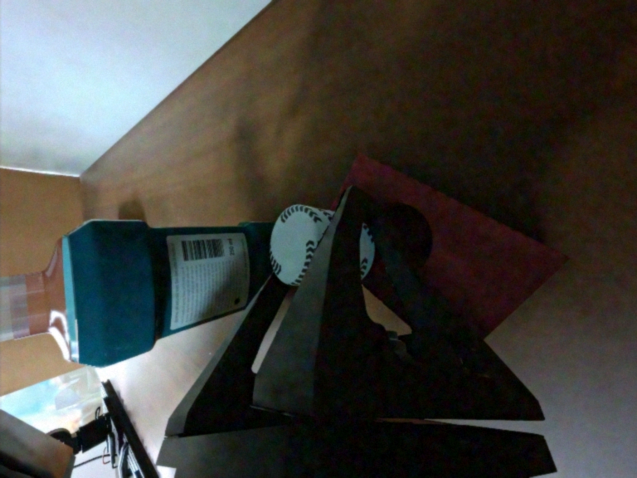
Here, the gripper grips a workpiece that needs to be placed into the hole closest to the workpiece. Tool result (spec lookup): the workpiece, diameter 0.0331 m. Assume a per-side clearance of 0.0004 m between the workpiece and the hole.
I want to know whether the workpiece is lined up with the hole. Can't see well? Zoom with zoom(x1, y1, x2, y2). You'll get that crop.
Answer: zoom(250, 130, 450, 330)
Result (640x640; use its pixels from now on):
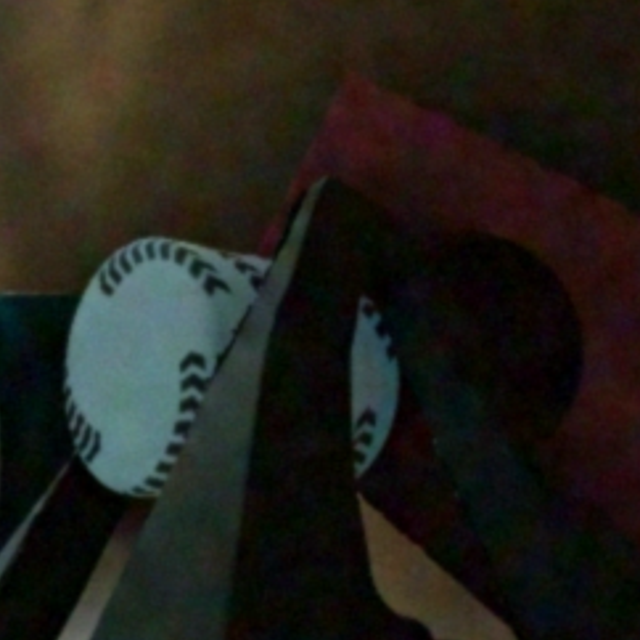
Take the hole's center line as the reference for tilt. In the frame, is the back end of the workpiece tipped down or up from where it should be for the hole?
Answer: up
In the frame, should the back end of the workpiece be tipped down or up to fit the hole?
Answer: down
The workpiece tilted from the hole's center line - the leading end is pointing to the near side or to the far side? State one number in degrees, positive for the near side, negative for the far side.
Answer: +8
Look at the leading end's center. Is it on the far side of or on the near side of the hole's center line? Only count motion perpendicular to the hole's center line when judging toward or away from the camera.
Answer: Far side
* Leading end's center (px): (310,385)
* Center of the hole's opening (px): (451,351)
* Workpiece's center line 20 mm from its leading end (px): (212,373)
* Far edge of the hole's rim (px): (346,369)
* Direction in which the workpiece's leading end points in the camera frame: [0.73, 0.11, 0.67]
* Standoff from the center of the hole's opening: 7.0 mm
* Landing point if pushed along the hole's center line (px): (333,380)
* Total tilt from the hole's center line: 13°
